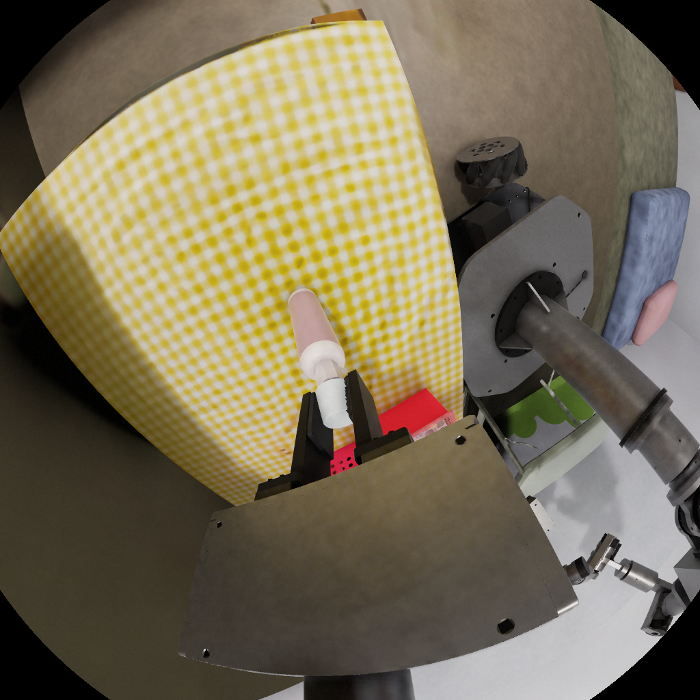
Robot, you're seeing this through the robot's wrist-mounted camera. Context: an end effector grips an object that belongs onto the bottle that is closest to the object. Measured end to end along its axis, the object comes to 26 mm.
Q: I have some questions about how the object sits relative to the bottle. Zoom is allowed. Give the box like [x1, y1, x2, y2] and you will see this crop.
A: [290, 350, 390, 450]
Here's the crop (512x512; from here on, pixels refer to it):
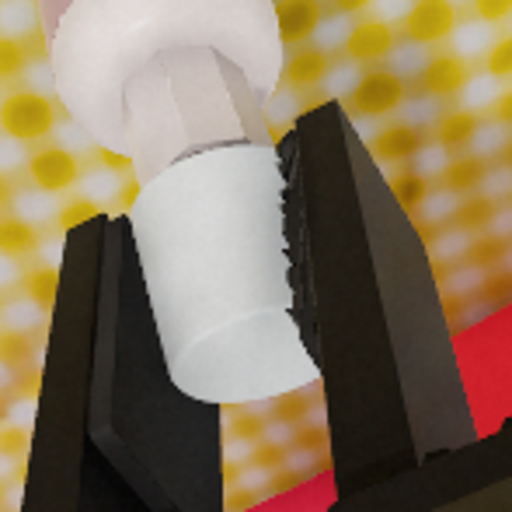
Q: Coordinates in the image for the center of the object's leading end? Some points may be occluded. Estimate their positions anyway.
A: (219, 199)
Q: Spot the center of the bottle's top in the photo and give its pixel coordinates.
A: (215, 191)
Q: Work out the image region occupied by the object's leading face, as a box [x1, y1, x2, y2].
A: [130, 143, 307, 250]
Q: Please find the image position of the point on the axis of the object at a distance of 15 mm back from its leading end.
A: (245, 289)
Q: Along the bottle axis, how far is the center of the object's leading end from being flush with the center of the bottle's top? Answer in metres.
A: 0.0042 m
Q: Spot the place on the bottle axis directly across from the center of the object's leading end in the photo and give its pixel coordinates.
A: (222, 211)
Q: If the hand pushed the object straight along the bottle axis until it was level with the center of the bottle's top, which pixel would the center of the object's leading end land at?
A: (212, 179)
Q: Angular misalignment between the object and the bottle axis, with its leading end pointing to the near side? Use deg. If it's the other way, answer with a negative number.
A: 13
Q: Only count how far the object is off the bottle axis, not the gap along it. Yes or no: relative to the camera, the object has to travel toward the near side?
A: No
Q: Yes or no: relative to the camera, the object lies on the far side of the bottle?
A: No
